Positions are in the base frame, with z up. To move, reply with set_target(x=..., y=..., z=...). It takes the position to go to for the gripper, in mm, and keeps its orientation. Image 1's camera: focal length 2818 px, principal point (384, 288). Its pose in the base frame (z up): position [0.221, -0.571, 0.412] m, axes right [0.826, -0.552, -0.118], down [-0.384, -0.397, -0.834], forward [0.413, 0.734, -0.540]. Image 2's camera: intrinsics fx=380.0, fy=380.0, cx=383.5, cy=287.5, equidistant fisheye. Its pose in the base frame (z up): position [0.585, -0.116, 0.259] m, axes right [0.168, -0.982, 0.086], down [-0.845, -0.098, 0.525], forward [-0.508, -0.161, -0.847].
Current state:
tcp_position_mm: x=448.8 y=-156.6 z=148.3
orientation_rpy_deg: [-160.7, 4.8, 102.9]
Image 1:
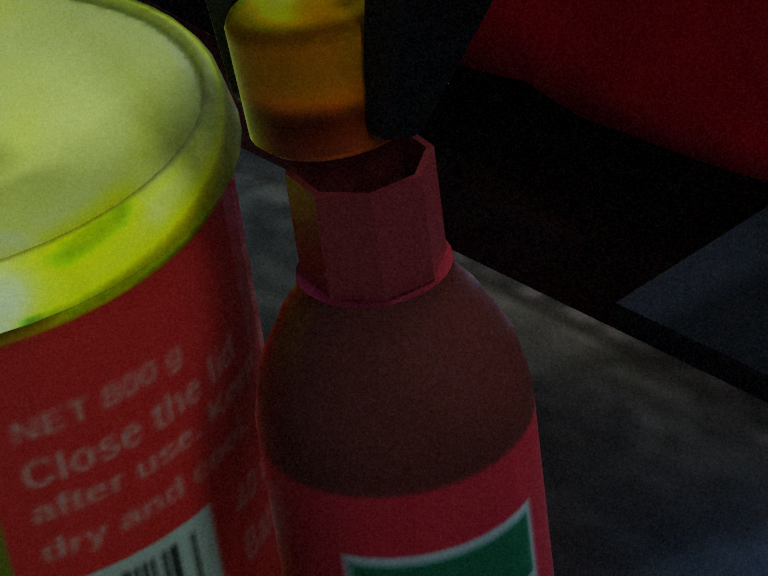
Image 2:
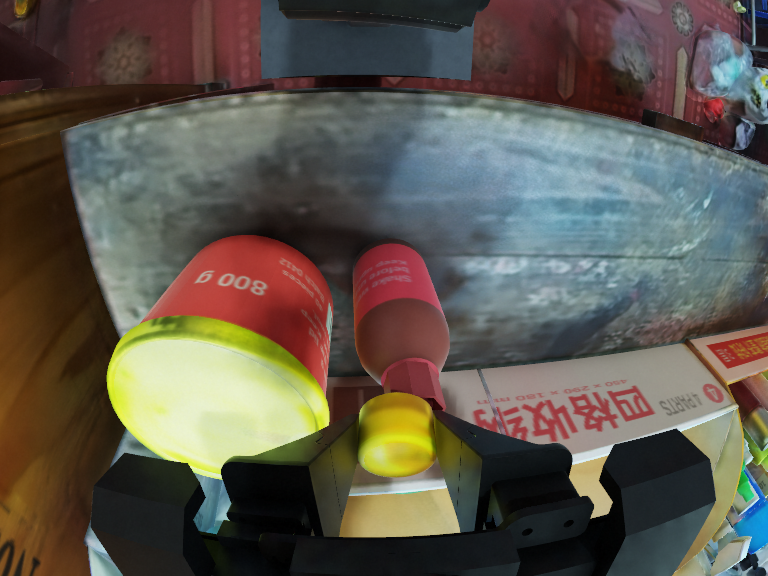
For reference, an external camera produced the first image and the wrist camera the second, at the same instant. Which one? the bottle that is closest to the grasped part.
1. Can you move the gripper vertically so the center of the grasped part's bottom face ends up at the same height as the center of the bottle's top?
set_target(x=448.8, y=-156.6, z=146.1)
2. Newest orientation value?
[-160.7, 4.8, 102.9]
